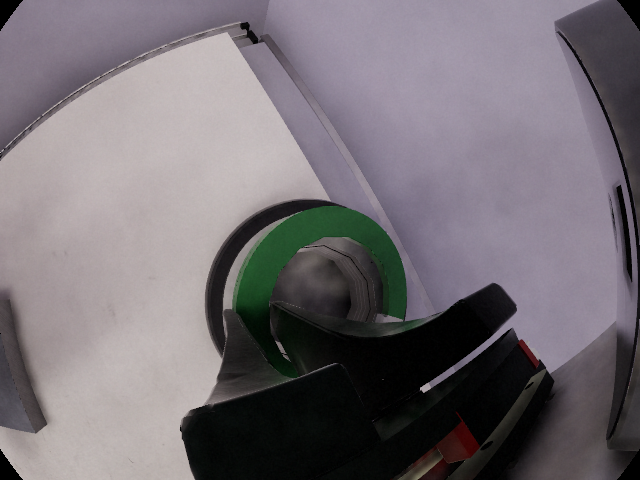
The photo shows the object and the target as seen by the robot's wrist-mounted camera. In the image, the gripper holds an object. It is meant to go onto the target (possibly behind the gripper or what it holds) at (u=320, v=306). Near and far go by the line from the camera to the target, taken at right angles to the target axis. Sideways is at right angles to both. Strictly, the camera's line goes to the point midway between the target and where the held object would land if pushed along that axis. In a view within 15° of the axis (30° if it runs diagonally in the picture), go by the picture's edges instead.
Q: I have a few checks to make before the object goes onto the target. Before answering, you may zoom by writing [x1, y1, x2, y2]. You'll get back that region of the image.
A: [150, 150, 450, 450]
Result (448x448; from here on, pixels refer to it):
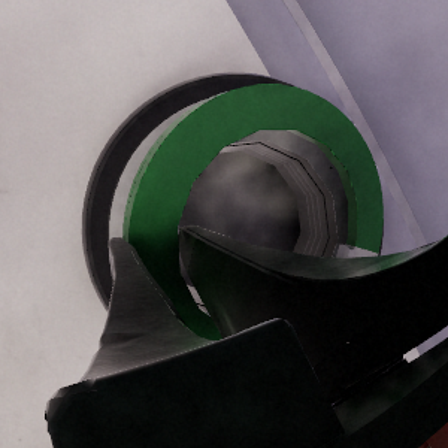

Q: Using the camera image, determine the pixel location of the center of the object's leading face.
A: [266, 230]

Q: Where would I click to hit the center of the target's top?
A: [254, 233]

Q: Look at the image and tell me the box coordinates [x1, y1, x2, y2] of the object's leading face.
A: [122, 87, 367, 359]

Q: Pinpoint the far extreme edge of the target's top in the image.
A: [371, 269]

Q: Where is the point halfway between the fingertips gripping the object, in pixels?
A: [149, 228]

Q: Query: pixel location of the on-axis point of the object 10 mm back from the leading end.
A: [278, 235]

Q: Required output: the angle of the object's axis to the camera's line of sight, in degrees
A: 33

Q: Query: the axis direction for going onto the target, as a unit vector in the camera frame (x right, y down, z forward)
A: [-0.28, 0.14, 0.95]

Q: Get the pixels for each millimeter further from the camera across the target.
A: 2.0

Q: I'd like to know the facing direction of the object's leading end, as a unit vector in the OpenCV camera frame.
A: [-0.49, 0.03, 0.87]

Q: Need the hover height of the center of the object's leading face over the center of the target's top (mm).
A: 18.0

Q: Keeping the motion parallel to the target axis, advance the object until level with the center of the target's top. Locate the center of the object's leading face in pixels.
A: [254, 227]

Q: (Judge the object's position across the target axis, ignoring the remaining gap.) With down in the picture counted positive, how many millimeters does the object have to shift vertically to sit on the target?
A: 2.7 mm

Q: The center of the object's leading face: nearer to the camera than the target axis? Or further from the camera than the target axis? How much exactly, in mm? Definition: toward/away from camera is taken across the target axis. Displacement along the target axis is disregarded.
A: 1.1 mm nearer

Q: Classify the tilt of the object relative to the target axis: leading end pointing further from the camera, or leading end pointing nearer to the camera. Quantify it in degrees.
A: 14 degrees nearer

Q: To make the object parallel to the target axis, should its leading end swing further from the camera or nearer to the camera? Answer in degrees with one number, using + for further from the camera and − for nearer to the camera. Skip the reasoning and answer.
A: 14

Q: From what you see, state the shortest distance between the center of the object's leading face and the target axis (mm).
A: 2.9
